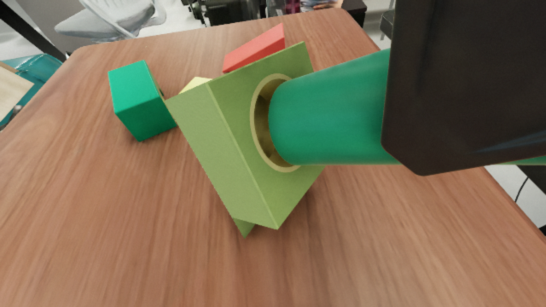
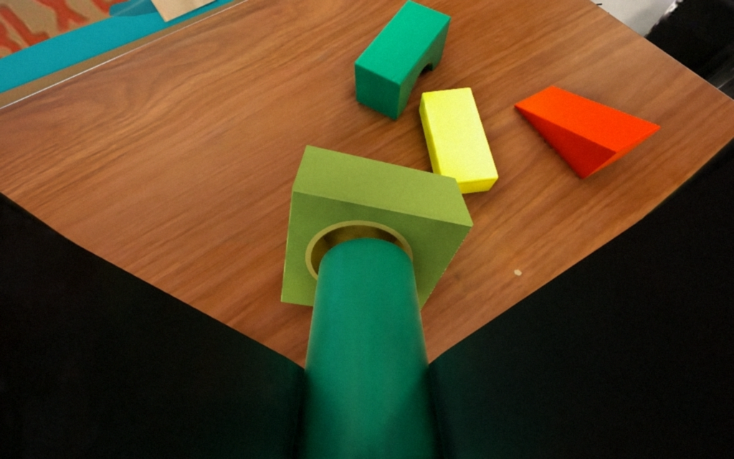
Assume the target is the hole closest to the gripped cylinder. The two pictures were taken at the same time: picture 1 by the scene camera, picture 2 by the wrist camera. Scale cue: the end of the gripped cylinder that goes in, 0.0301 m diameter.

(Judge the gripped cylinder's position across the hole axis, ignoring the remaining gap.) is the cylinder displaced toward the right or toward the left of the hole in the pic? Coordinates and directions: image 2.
toward the right
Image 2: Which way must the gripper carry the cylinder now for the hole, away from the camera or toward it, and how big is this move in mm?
Toward the camera, 2 mm.
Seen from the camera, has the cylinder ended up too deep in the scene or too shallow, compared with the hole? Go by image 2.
Too deep
